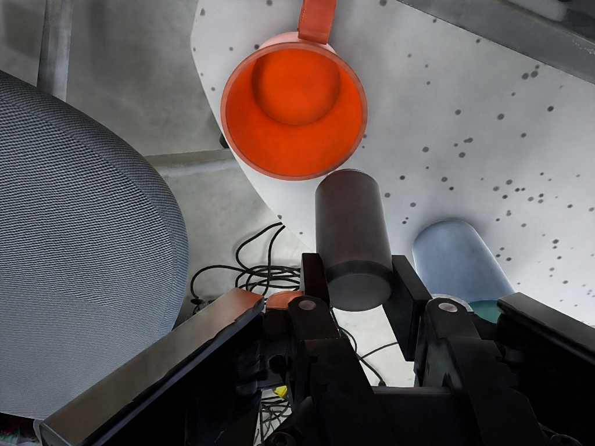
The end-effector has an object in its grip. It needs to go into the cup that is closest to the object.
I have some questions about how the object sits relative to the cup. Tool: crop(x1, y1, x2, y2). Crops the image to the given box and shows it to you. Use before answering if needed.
crop(220, 10, 560, 350)
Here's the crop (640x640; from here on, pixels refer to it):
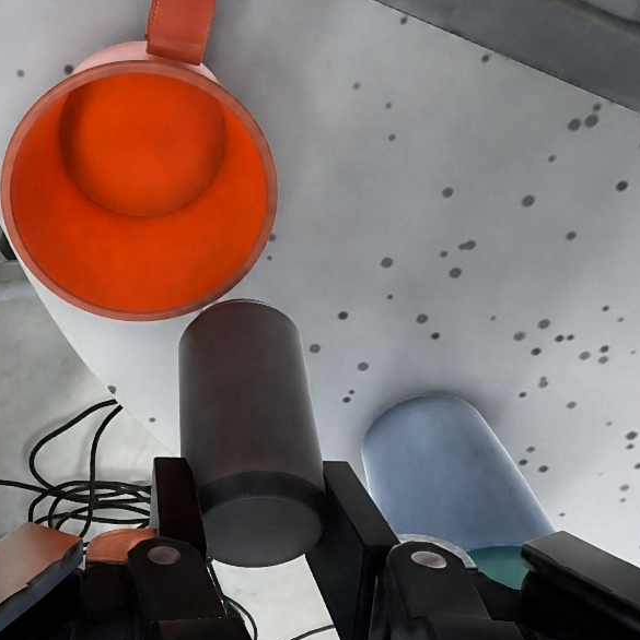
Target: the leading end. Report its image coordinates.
(238, 338)
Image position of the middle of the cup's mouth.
(138, 205)
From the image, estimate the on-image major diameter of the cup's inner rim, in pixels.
256 px
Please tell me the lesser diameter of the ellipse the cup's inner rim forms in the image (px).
239 px
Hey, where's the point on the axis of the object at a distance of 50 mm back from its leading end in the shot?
(255, 516)
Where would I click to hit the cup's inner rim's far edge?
(149, 314)
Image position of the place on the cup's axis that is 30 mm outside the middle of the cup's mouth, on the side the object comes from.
(135, 275)
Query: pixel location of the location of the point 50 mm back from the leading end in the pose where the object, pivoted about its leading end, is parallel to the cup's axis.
(258, 489)
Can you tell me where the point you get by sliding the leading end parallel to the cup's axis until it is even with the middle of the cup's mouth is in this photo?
(237, 331)
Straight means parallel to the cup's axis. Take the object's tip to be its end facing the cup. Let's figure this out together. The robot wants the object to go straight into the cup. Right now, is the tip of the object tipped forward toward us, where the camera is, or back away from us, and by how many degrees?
Forward toward us, 8.6 degrees.
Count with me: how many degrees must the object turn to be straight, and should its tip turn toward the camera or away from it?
8.6 degrees, away from the camera.
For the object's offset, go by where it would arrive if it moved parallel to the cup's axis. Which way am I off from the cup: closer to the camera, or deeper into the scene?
Deeper into the scene.
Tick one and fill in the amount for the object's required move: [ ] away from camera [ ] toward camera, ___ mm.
Toward camera, 33.0 mm
